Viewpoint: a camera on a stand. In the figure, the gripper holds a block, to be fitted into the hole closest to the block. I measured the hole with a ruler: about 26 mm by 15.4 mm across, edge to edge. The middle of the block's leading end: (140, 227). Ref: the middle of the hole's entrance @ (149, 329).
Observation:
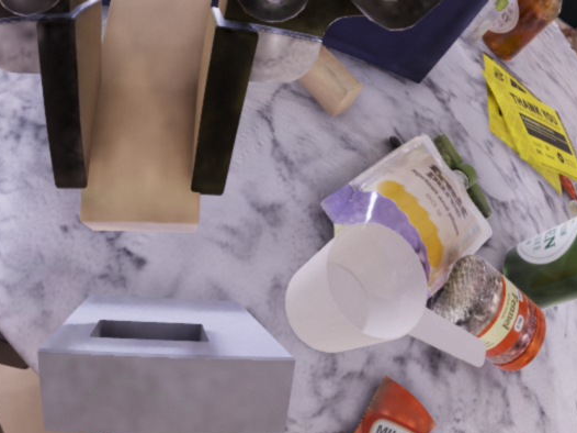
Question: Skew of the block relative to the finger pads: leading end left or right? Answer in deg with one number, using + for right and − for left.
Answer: +1
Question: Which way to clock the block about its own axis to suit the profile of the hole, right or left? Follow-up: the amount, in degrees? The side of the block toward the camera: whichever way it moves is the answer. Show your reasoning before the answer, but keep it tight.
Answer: Across its leading end, its midline runs from (86, 226) to (196, 229)
Matched to the hole, that would run from (85, 226) to (196, 229)
So it's rolled about 2° left
Final answer: right, 2 degrees
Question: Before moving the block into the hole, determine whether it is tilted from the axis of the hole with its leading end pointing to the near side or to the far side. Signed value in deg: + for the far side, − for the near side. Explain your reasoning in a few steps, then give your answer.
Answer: Leading end at (140, 227)
50 mm back along its center line: (157, 41)
If it were straight, that would be at (161, 25)
The difference has a component of 13.5 px to the far side
At about 1.77 px/mm, that's 13.5 / 1.77 = 7.6 mm
Its back end leans asin(7.6 / 50) = 9° that way, so its leading end points to the near side
Final answer: -9
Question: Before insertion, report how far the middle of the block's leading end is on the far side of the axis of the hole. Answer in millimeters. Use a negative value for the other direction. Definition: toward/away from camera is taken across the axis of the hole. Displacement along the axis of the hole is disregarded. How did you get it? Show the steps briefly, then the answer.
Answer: Leading end at (140, 227), hole at (149, 329)
Gap along the axis ≈ 23.4 mm
Pushed straight in, it lands at (136, 328)
Its miss has a component of 1.3 px to the far side
Scale that way ≈ 1.13 px/mm
Offset = 1.3 / 1.13 = 1.2 mm
Final answer: +1.2
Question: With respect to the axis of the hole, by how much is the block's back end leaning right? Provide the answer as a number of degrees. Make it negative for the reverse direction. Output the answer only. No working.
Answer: -1
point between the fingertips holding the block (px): (143, 167)
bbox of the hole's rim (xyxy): [89, 319, 209, 341]
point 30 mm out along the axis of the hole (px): (157, 198)
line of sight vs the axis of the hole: 75 degrees
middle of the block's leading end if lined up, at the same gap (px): (155, 227)
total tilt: 9 degrees
